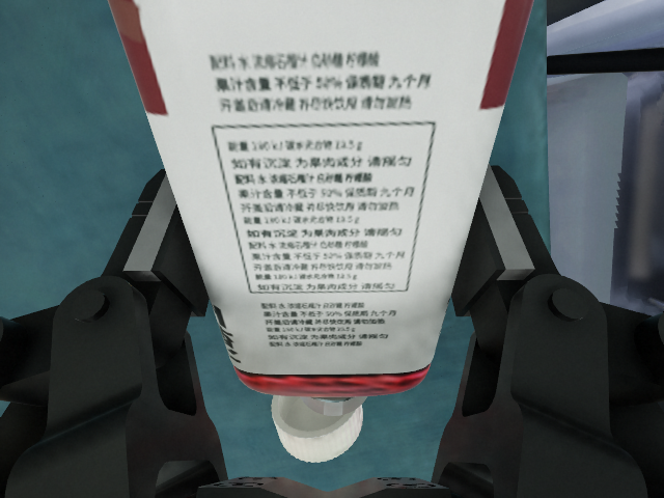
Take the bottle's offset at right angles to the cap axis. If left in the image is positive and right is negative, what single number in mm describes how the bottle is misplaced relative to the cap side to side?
-10 mm
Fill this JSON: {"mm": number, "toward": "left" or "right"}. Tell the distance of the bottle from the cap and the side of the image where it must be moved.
{"mm": 10, "toward": "left"}
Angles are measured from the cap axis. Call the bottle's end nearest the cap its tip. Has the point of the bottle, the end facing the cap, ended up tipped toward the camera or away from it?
Away from it
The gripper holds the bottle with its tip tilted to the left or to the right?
The tip is tilted to the left.
